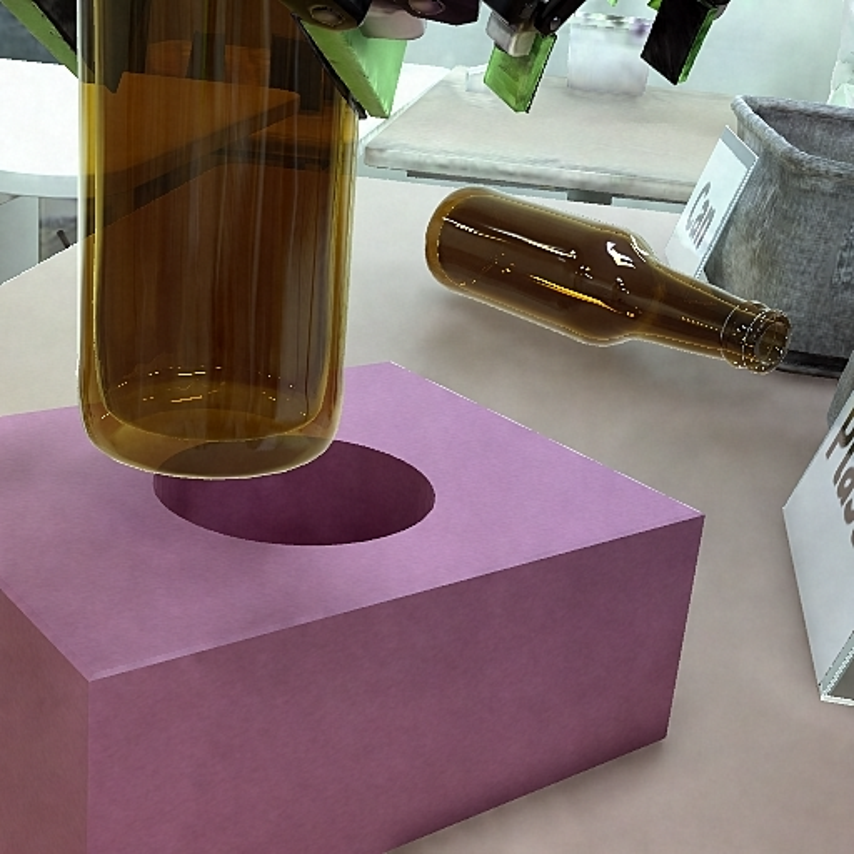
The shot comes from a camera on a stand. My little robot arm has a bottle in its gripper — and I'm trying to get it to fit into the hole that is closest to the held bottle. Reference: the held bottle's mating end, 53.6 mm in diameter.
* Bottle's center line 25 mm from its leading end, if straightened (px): (215, 323)
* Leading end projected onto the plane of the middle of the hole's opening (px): (209, 477)
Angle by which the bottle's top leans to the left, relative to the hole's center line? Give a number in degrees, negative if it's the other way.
1
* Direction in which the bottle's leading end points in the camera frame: [-0.08, 0.94, 0.33]
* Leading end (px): (210, 440)
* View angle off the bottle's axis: 70 degrees
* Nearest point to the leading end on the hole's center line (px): (298, 448)
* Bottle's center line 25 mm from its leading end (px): (214, 323)
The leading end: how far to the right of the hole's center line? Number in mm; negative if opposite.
-17.9
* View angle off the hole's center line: 67 degrees
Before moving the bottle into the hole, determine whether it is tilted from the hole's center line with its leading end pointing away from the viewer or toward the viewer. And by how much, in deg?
1 degree toward
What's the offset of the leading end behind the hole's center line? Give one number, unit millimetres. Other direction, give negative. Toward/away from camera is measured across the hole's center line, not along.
1.9
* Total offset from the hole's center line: 18.0 mm
